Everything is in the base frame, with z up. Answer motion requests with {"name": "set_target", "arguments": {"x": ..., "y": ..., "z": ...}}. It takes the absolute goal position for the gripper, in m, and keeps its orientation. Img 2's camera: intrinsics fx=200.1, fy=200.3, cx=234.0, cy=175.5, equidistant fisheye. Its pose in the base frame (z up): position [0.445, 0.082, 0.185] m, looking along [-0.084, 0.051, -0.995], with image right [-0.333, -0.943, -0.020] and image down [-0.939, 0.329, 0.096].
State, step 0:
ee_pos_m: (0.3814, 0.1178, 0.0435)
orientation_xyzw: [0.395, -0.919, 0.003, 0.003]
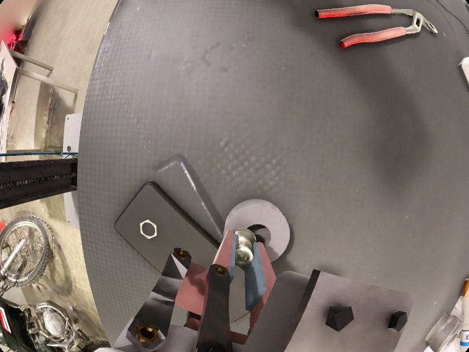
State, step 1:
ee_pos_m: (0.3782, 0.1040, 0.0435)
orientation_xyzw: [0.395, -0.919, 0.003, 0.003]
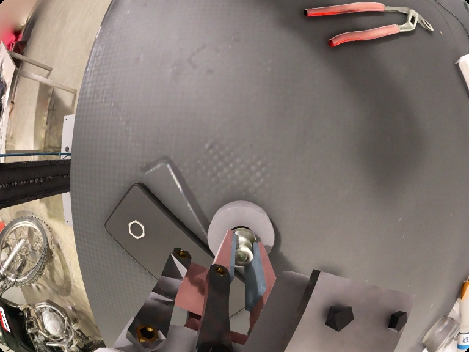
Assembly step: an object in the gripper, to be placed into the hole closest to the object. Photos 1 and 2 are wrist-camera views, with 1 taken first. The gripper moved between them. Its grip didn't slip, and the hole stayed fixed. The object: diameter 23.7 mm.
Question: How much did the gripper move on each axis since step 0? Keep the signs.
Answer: (-0.0032, -0.0138, 0.0000)
